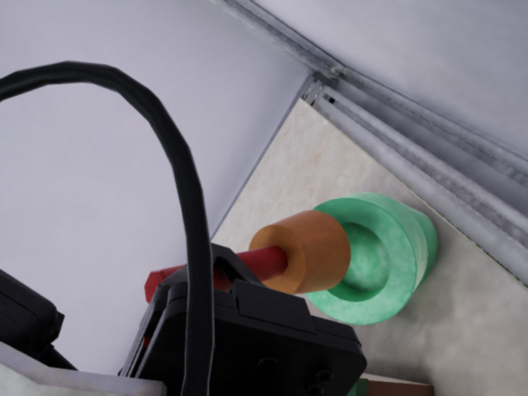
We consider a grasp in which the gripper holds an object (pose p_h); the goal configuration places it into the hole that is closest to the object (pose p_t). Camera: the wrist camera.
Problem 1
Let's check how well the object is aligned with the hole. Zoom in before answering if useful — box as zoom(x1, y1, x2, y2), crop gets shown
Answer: zoom(140, 70, 450, 380)
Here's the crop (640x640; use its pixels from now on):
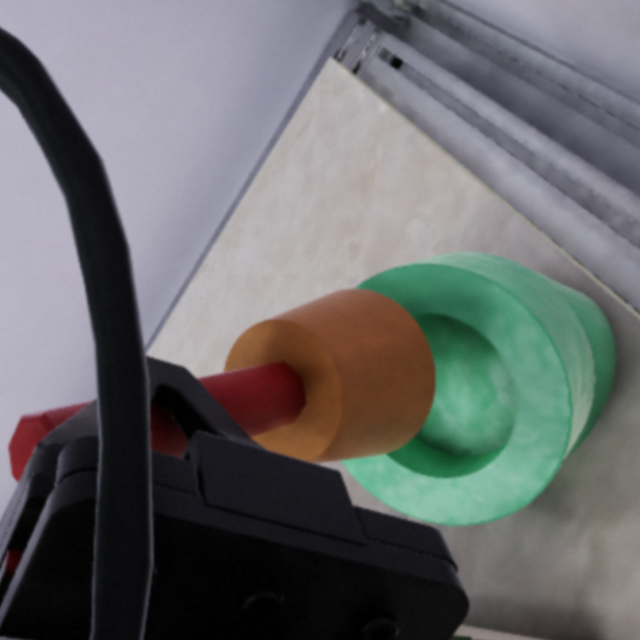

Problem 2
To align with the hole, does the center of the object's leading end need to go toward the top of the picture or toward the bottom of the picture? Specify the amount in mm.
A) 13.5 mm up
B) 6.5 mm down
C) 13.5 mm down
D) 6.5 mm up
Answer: C

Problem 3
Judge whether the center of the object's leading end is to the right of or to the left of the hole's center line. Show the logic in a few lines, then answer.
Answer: Leading end at (357, 372), hole at (430, 395)
Gap along the axis ≈ 28.3 mm
Pushed straight in, it lands at (385, 356)
Its miss has a component of 46.2 px to the left
Scale that way ≈ 2.37 px/mm
Offset = 46.2 / 2.37 = 19.5 mm
So: left

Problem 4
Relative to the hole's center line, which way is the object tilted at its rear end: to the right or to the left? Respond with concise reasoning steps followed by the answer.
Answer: Leading end at (357, 372)
50 mm back along its center line: (282, 391)
If it were straight, that would be at (293, 405)
The difference has a component of 11.1 px to the left
At about 2.7 px/mm, that's 11.1 / 2.7 = 4.1 mm
Its rear end leans asin(4.1 / 50) = 5° that way, so its leading end points to the right
So: left

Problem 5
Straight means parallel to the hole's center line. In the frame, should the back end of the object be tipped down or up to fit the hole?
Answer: down

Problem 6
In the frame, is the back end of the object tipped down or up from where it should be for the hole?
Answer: up

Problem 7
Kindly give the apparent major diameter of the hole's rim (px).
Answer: 174 px

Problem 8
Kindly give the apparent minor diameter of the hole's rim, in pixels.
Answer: 153 px

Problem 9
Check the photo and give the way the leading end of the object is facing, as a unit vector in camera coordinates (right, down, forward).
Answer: [0.59, -0.02, 0.80]

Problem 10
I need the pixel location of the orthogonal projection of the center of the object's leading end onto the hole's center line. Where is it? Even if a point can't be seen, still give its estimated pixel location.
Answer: (404, 414)

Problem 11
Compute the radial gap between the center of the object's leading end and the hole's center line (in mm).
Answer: 23.7 mm
